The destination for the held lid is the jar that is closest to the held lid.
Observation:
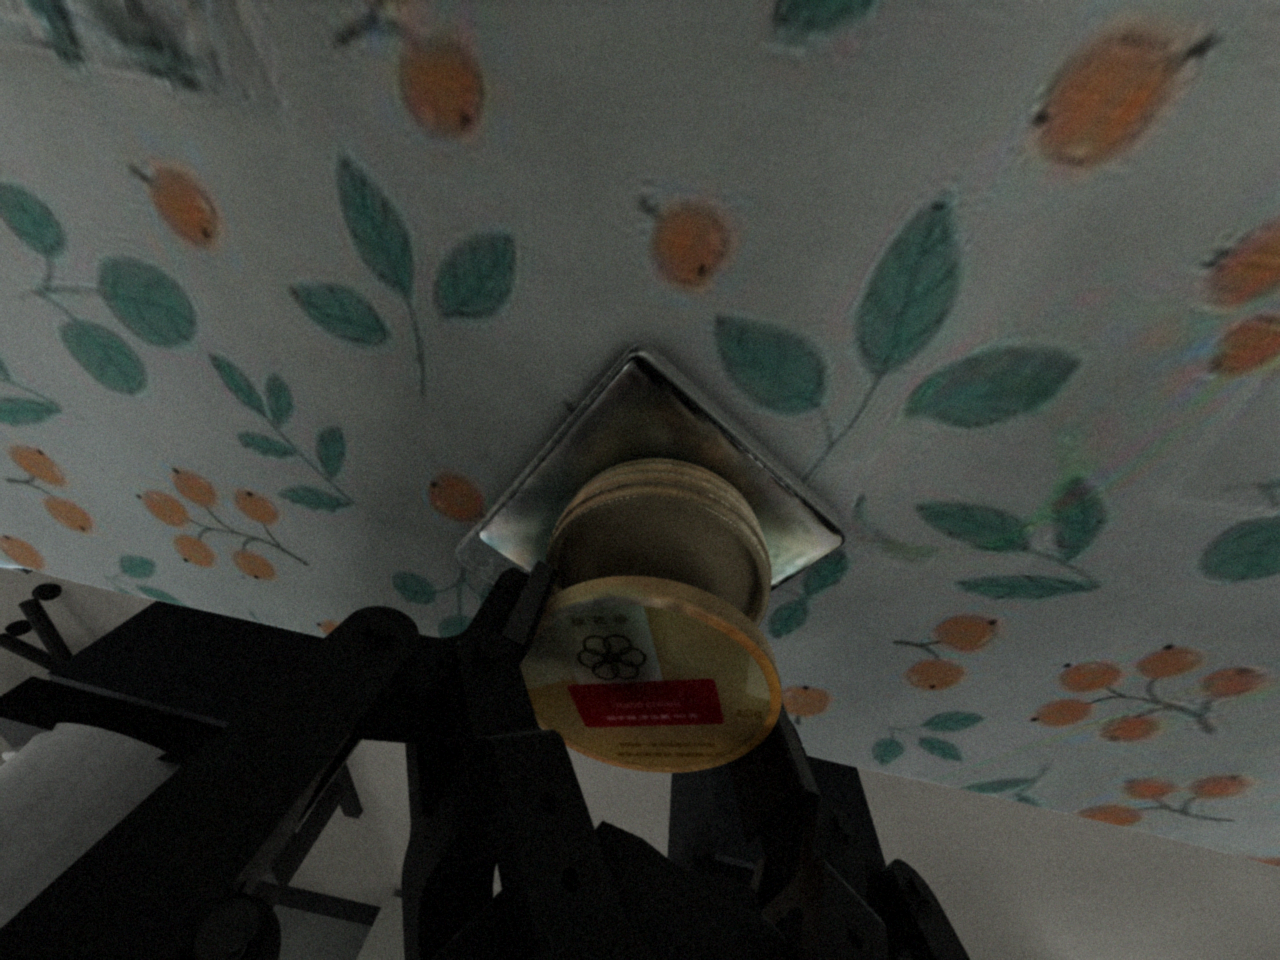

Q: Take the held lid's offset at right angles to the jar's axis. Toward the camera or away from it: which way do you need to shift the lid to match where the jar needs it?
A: Toward
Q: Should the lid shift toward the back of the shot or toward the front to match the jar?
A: Toward the front
